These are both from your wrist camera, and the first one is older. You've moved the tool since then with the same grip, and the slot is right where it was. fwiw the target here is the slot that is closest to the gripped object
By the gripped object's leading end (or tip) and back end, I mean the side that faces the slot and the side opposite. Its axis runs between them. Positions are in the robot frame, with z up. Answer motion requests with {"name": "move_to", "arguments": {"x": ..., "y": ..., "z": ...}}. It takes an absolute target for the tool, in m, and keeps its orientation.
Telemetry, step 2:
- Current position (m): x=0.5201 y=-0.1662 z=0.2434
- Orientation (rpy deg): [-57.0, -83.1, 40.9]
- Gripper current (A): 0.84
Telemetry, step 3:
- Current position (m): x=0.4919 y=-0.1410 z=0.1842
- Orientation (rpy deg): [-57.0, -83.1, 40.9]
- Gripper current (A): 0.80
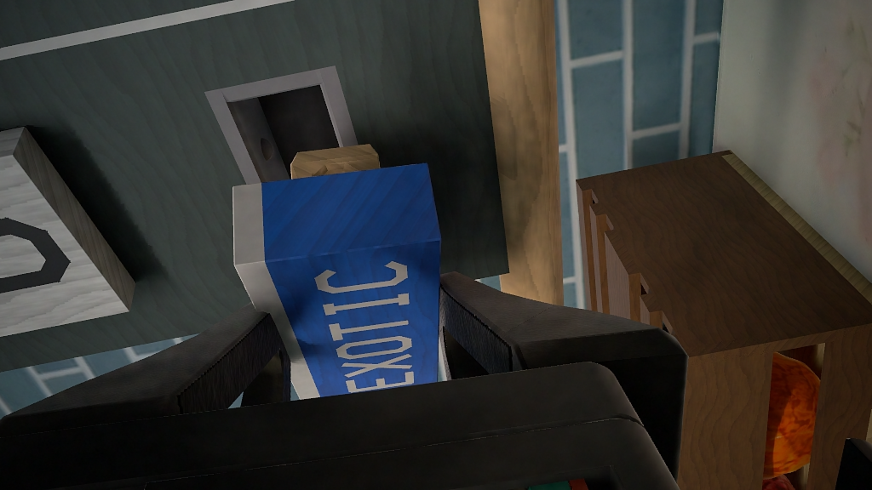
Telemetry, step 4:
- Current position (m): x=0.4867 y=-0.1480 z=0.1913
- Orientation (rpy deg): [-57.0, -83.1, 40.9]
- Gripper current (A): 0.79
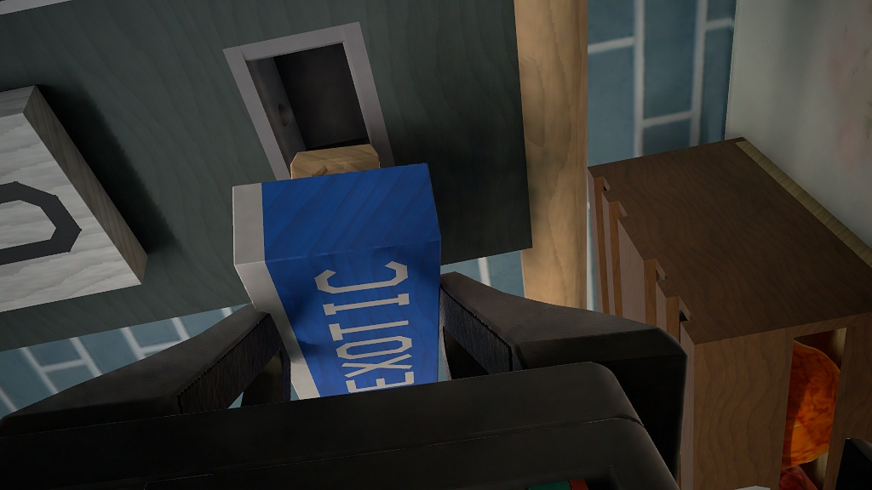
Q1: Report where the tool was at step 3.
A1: x=0.4919 y=-0.1410 z=0.1842

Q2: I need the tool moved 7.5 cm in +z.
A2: {"name": "move_to", "arguments": {"x": 0.4867, "y": -0.1480, "z": 0.2663}}
